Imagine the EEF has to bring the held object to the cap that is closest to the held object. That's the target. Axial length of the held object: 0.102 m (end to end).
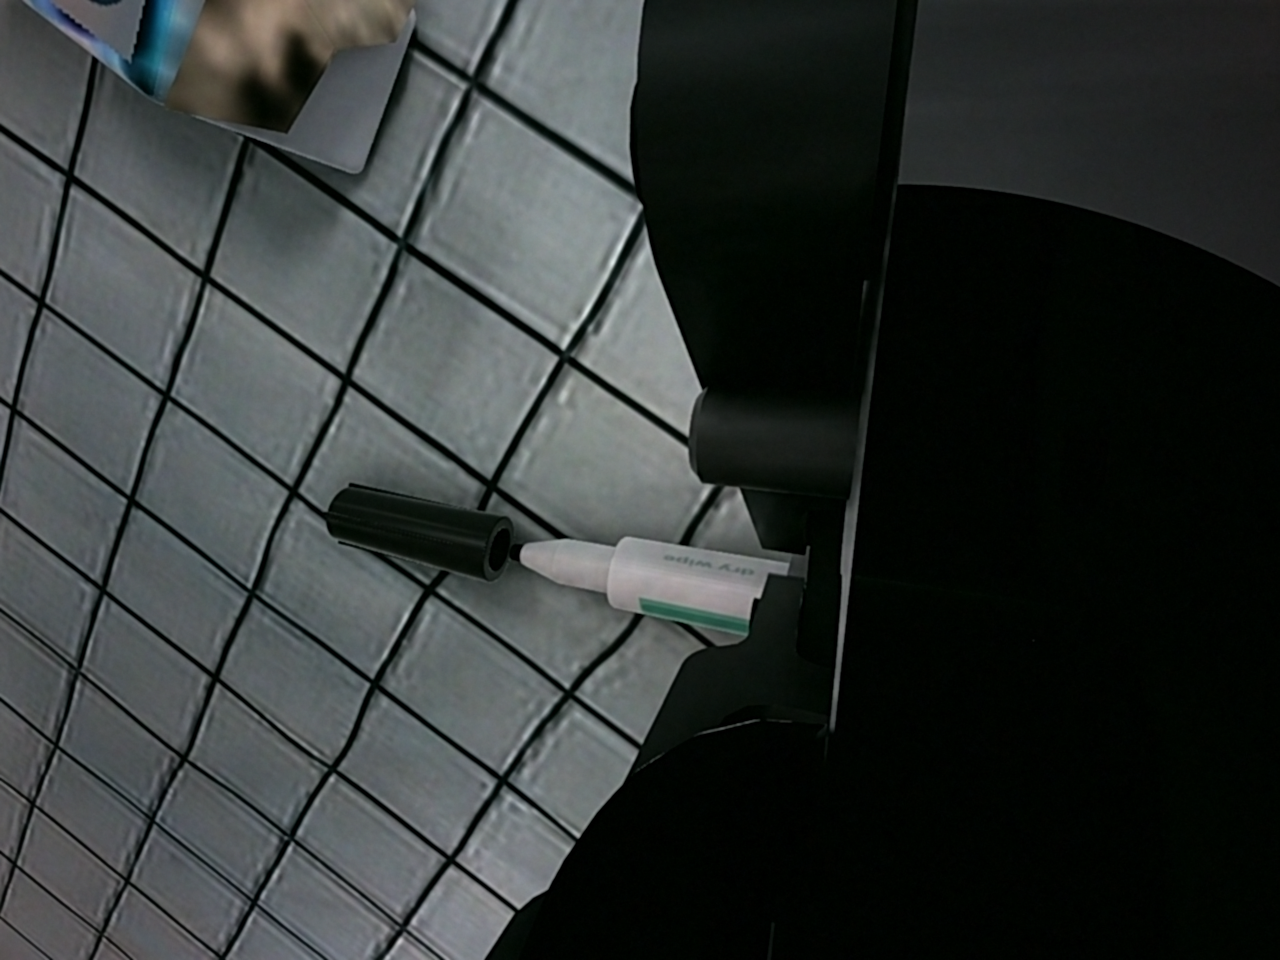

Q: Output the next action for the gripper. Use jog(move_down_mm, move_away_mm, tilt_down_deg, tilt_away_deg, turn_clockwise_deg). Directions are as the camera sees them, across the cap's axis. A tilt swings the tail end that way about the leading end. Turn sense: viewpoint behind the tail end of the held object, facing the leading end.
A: jog(0.2, 0.2, 2, 10, 0)

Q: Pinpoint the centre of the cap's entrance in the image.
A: (499, 549)

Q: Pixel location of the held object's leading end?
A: (513, 551)

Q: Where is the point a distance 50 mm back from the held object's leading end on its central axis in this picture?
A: (723, 591)

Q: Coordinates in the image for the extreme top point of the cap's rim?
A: (505, 528)

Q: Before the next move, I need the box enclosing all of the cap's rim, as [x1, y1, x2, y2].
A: [489, 528, 509, 570]

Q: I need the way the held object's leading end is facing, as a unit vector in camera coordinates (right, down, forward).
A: [-0.93, -0.12, 0.36]

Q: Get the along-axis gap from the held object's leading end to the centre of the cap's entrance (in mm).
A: 3.6 mm

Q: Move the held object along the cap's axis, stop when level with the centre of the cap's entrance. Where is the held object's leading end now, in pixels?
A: (499, 548)

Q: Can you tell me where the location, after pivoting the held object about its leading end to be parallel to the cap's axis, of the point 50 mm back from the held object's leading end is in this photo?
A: (726, 601)

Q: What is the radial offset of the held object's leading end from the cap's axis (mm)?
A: 0.3 mm

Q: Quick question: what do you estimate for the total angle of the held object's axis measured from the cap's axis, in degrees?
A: 10.3 deg
